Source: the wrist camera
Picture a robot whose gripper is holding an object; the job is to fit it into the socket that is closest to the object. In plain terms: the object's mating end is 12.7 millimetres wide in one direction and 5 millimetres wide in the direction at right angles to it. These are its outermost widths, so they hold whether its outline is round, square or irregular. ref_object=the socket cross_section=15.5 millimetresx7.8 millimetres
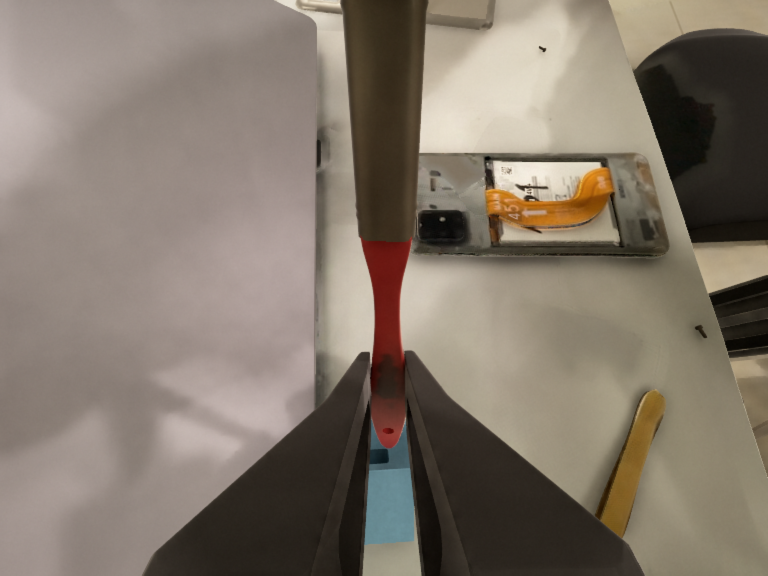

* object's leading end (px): (388, 443)
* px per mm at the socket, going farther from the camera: 1.9
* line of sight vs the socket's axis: 47 degrees
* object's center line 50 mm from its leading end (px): (387, 364)
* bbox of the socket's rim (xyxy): [349, 448, 389, 465]
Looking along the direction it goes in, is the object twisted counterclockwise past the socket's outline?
No.
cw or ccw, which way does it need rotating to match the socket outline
ccw
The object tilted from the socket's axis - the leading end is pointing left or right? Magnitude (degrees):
0 degrees
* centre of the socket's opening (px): (369, 456)
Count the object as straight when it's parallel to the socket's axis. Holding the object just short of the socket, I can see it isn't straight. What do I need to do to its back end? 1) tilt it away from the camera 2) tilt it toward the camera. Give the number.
1
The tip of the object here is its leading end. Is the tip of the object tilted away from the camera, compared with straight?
Yes
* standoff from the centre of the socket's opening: 6 mm
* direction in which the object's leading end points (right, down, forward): [0.02, 0.76, 0.65]
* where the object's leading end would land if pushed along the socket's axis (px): (389, 454)
